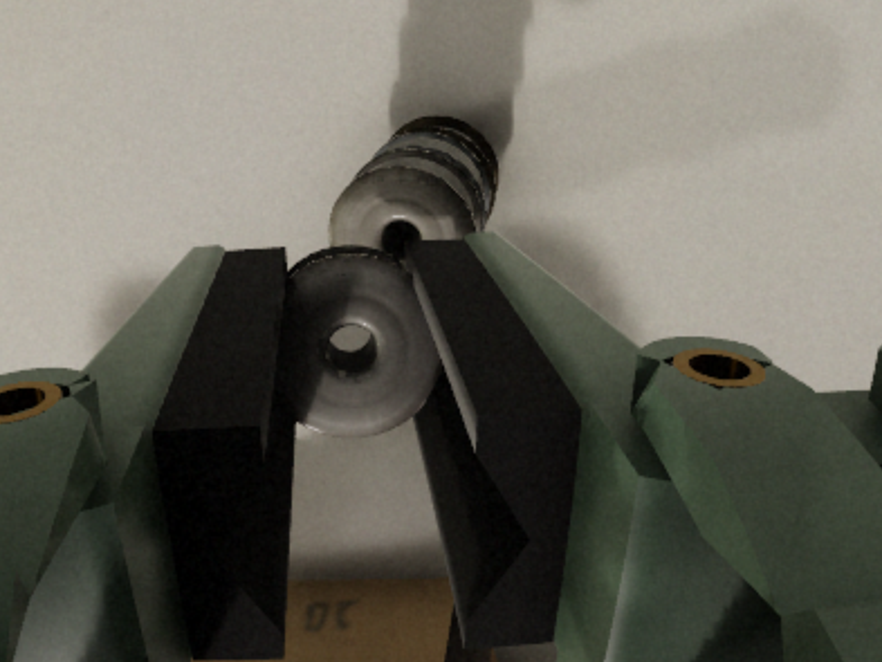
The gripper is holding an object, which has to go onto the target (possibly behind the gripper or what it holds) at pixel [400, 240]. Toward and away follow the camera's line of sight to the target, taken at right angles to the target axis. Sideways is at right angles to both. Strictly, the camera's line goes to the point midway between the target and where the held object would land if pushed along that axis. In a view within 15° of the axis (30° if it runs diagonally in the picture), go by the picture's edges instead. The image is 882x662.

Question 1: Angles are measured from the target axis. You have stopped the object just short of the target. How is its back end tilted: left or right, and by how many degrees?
Right, 7°
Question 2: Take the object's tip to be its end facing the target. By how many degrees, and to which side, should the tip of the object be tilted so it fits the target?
7° to the right
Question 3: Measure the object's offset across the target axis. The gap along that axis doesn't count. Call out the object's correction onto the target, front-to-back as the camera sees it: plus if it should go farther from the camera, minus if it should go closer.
-6.6 mm
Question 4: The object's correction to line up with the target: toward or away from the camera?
Toward
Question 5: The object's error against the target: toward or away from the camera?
Away
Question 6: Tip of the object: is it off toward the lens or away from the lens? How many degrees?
Away from the lens, 20°
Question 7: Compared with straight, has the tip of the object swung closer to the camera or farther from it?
farther
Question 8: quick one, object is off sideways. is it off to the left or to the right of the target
to the left
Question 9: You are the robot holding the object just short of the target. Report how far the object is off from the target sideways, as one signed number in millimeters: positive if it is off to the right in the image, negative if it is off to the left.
-0.9 mm
